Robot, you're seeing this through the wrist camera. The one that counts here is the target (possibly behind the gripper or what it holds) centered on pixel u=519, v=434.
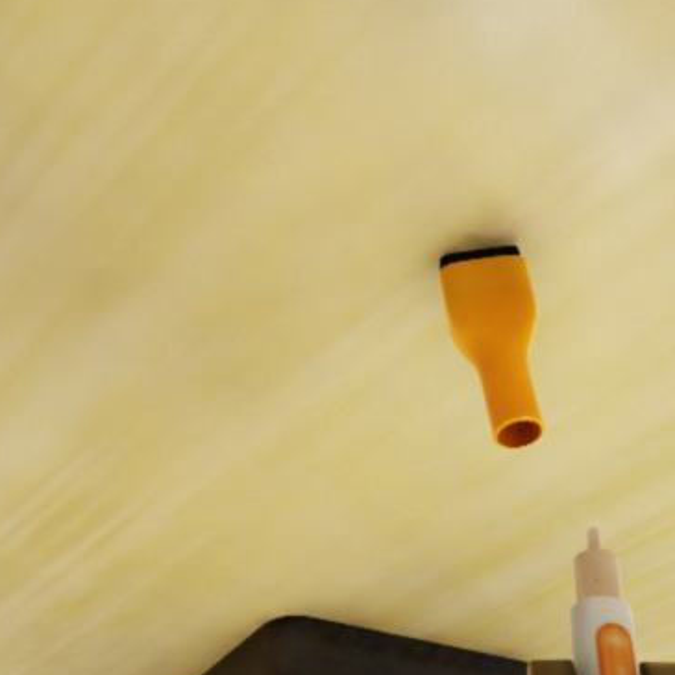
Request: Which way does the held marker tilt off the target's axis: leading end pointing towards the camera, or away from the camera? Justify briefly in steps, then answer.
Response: If it were straight, the held marker would be seen about 61° from end-on
It's seen about 52° from end-on
Its back end leans 61 - 52 = 9° towards the camera, so its leading end points away from the camera
=> away
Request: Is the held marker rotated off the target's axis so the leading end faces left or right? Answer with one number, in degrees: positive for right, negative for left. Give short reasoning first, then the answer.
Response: Leading end at (592, 528)
20 mm back along its center line: (601, 623)
If it were straight, that would be at (619, 629)
The difference has a component of 16.5 px left
At about 6.13 px/mm, that's 16.5 / 6.13 = 2.7 mm
Its back end leans asin(2.7 / 20) = 8° that way, so its leading end points right
=> +8
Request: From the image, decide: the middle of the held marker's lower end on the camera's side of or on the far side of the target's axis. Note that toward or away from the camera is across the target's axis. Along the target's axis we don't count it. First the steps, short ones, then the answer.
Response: Leading end at (592, 528), target at (519, 434)
Gap along the axis ≈ 29.0 mm
Pushed straight in, it lands at (558, 398)
Its miss has a component of 23.9 px towards the camera
Scale that way ≈ 3.04 px/mm
Offset = 23.9 / 3.04 = 7.9 mm
=> camera's side
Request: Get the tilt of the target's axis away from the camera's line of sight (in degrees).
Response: 55°
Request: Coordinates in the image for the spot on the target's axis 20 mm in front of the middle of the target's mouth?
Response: (539, 519)
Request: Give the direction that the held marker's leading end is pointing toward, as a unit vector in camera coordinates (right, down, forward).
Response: [0.04, -0.82, 0.57]
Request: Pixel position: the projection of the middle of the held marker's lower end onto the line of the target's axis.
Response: (549, 560)
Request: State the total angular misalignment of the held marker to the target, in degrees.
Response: 11°
